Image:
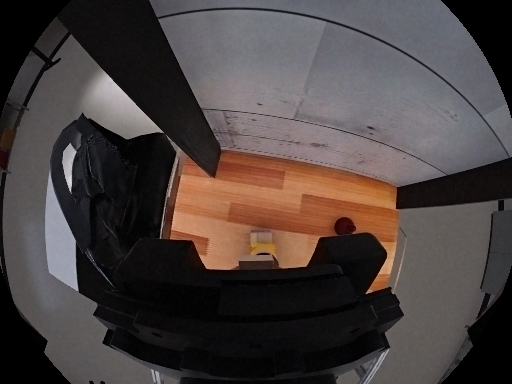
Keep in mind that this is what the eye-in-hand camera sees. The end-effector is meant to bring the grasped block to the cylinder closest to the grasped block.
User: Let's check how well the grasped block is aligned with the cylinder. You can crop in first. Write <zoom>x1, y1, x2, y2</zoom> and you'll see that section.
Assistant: <zoom>210, 220, 310, 320</zoom>
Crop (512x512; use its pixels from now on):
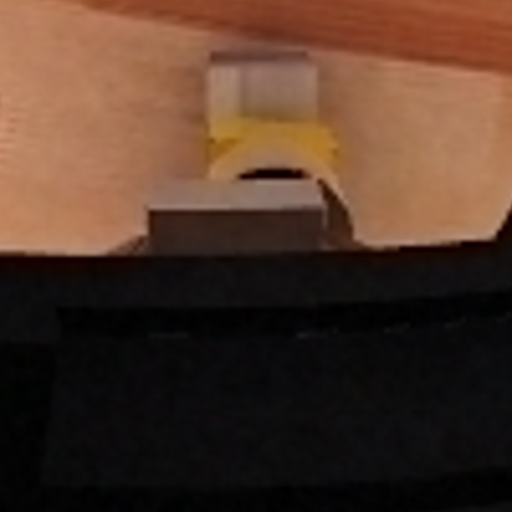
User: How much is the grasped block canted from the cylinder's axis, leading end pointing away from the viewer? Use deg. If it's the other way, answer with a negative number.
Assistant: -7
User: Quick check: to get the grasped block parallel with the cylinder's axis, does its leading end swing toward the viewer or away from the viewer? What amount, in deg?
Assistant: 7° away
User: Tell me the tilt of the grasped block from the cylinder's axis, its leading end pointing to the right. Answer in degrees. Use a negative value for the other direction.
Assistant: -1
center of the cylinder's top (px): (274, 243)
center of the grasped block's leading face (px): (235, 252)
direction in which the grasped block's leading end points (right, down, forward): [-0.02, 0.00, 1.00]
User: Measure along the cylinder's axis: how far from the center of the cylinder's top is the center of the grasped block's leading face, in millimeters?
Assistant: Can't tell exactly from this far: roughly 0 to 19 mm. A closer look would help.
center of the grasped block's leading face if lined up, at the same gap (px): (275, 249)
